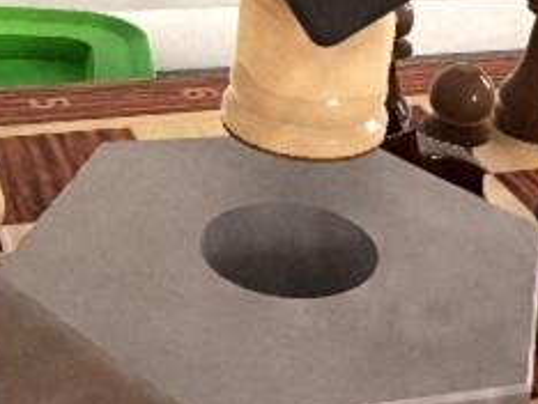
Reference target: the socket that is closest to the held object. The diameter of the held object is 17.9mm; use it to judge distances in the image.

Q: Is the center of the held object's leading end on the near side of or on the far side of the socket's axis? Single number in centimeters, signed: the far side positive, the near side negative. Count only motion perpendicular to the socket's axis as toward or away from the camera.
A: 1.12
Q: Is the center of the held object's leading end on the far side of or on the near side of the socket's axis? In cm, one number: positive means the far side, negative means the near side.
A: 1.12
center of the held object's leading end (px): [303, 125]
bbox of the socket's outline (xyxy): [199, 202, 378, 298]
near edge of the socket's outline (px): [283, 297]
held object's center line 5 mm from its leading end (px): [308, 83]
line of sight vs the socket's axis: 58 degrees
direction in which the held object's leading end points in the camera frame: [-0.13, 0.91, 0.40]
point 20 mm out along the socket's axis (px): [310, 71]
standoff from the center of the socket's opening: 0.87 cm
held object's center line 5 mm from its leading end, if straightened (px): [307, 83]
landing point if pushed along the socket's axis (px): [295, 194]
